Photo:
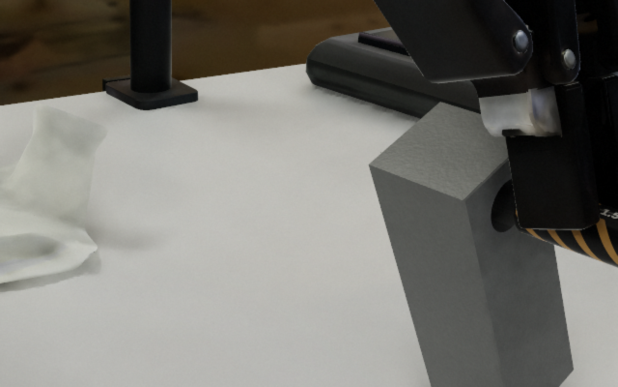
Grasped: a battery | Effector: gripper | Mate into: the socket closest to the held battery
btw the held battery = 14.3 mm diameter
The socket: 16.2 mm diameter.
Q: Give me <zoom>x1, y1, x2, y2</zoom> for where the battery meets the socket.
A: <zoom>428, 100, 618, 290</zoom>
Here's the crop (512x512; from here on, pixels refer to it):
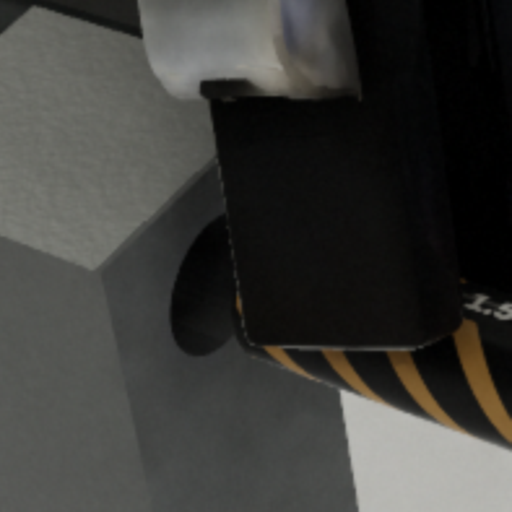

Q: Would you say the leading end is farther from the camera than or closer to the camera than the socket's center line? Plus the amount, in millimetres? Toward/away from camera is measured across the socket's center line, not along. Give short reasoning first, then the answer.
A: Leading end at x=269, y=289, socket at x=217, y=284
Gap along the axis ≈ 7.7 mm
Pushed straight in, it lands at x=208, y=266
Its miss has a component of 14.6 px closer to the camera
Scale that way ≈ 5.05 px/mm
Offset = 14.6 / 5.05 = 2.9 mm
So: Closer, 2.9 mm

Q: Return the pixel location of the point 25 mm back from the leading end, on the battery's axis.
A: x=482, y=362

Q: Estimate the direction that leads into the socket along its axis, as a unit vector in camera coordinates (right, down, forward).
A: [-0.69, -0.29, 0.66]

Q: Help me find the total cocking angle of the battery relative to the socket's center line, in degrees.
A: 1°
